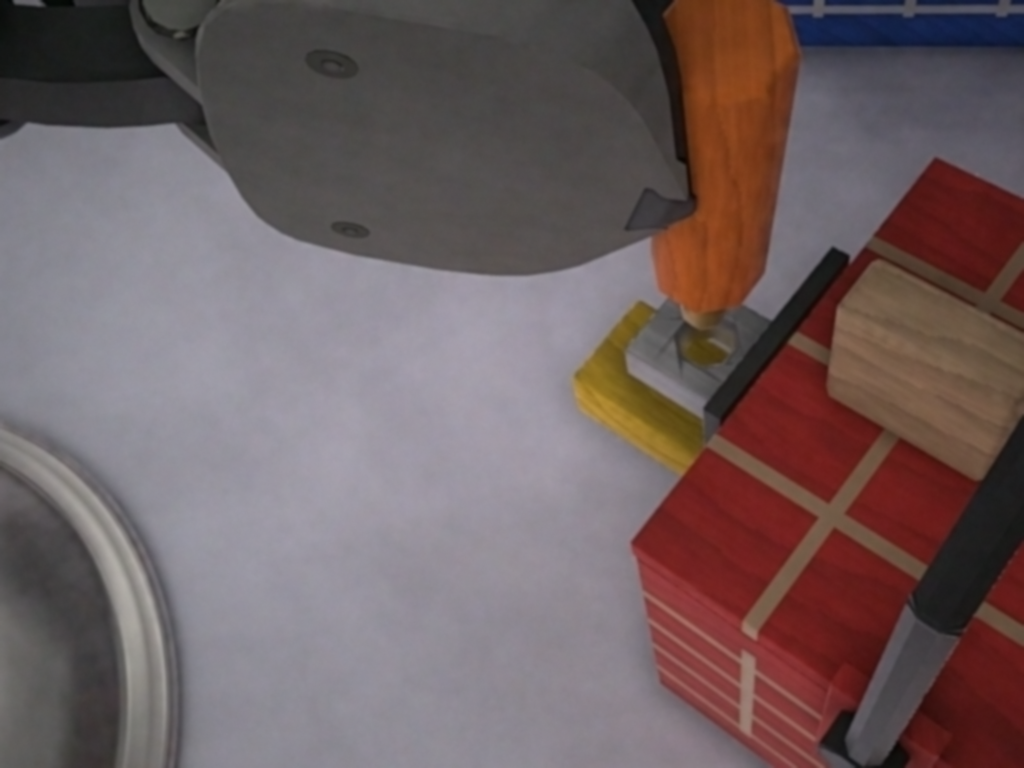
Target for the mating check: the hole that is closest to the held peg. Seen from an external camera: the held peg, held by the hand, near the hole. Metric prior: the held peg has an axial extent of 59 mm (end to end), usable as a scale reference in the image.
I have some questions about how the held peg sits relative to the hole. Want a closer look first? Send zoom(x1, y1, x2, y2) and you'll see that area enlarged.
zoom(500, 120, 850, 470)
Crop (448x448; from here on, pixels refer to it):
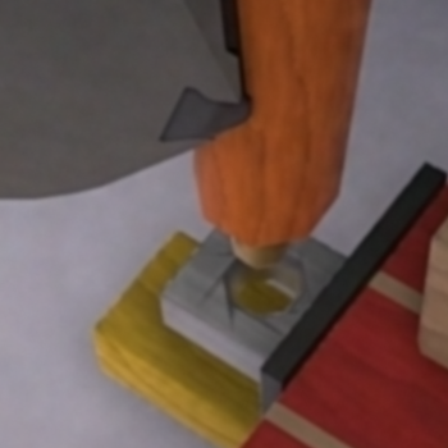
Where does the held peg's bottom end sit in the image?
[260, 255]
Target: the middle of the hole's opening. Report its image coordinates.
[264, 281]
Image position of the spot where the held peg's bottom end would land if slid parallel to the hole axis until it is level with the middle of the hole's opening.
[262, 310]
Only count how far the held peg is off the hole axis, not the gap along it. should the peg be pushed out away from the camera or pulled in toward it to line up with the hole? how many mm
pushed out away from the camera, 3.6 mm
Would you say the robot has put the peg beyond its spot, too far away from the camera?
No
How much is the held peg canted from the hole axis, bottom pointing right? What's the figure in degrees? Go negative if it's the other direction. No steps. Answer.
-3
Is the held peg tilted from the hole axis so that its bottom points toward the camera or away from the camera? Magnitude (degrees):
Away, 6°
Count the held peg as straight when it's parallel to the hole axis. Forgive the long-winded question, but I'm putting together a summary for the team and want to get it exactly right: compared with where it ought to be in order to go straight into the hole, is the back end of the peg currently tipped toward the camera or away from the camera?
Toward
